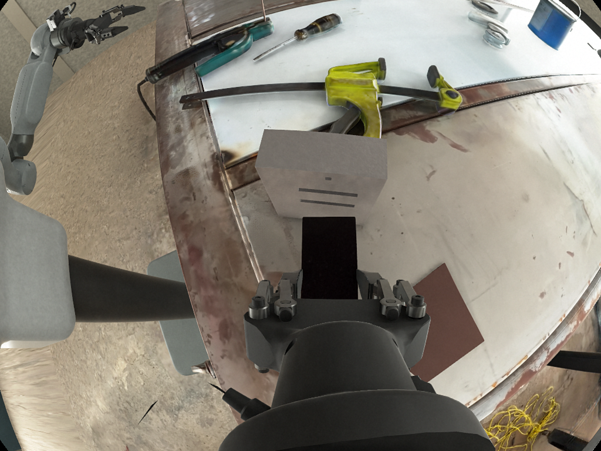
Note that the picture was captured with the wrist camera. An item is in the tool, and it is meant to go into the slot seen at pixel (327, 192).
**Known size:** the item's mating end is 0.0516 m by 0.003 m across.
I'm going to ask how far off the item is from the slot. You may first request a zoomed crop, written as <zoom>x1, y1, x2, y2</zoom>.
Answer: <zoom>240, 140, 430, 330</zoom>
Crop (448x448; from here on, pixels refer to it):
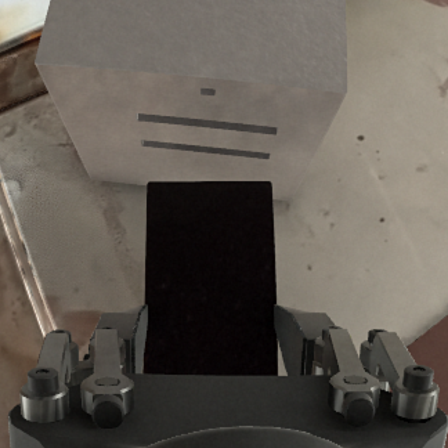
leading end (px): (209, 182)
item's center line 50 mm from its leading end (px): (210, 303)
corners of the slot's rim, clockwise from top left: (134, 113), (278, 127), (276, 135), (136, 120)
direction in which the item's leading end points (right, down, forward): [0.02, -0.95, 0.31]
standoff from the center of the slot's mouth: 16.4 mm
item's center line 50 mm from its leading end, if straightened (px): (195, 302)
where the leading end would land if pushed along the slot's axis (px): (213, 145)

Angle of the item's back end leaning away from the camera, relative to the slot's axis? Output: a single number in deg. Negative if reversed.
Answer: -1

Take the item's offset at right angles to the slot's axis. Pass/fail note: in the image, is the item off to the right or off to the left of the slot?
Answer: Off to the right

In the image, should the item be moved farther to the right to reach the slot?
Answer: No

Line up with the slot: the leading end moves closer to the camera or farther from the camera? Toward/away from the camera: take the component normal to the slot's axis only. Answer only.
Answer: closer

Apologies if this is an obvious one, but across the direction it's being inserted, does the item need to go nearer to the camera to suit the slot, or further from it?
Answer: nearer

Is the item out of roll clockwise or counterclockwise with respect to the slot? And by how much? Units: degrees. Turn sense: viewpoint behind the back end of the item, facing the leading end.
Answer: 0°

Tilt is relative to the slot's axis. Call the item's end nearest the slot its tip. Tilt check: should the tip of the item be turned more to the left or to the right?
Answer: right
